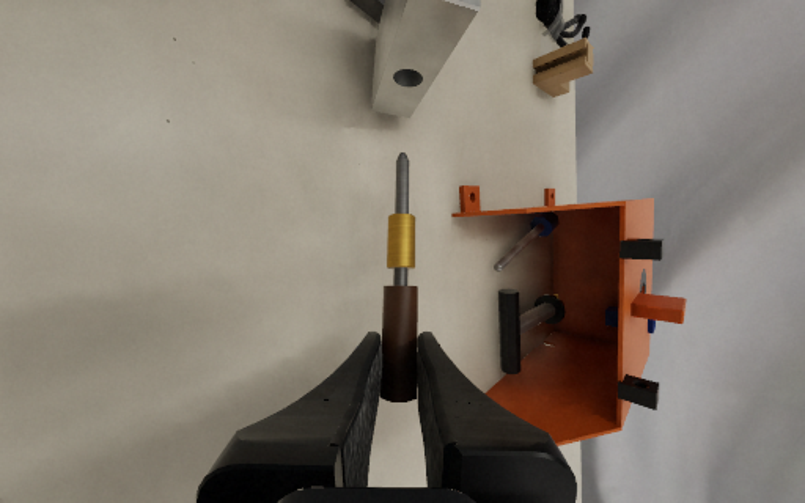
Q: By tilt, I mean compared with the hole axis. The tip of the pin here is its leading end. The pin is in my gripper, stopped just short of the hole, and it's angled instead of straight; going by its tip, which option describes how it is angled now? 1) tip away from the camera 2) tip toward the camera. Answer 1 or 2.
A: 1
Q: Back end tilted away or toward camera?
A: toward
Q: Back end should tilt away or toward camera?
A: away
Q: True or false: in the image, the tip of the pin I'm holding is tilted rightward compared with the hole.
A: False
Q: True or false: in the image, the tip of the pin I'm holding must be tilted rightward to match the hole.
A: True
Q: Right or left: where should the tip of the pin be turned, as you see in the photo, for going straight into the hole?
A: right
